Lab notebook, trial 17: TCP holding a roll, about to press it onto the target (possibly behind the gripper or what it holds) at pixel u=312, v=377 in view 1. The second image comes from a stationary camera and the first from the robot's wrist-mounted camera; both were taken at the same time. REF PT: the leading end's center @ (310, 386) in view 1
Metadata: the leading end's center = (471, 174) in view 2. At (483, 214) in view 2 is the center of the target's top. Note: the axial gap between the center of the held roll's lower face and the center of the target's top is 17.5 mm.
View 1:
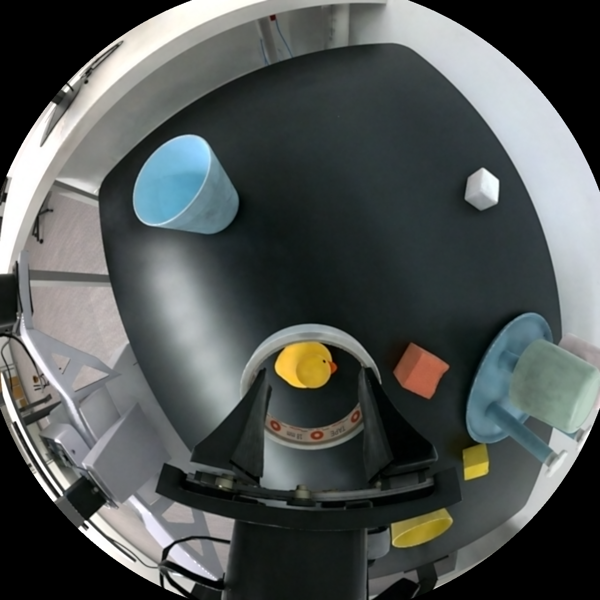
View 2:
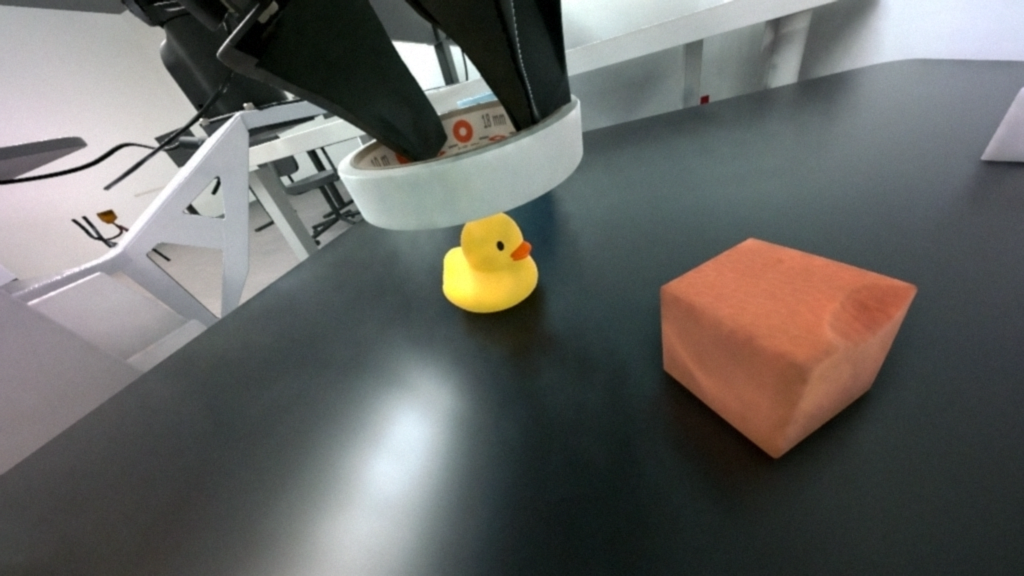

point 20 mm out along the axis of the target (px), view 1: (310, 388)
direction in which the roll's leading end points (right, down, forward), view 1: [0.02, -0.12, 0.99]
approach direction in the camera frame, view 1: [0.11, -0.06, 0.99]
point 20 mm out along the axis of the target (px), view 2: (468, 168)
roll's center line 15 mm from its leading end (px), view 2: (459, 134)
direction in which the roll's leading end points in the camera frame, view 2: [0.21, 0.75, 0.63]
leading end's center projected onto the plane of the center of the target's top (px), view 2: (484, 214)
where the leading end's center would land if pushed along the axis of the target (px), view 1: (312, 376)

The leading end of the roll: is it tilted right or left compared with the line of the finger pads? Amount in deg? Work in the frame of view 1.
left, 4°

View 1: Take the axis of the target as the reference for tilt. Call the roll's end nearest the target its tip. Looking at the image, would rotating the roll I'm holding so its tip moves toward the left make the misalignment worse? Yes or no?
Yes

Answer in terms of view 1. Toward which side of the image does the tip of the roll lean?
Left

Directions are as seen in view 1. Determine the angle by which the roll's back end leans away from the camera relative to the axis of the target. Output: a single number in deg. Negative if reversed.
3

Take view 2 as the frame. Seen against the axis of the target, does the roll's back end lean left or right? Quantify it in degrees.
right, 1°
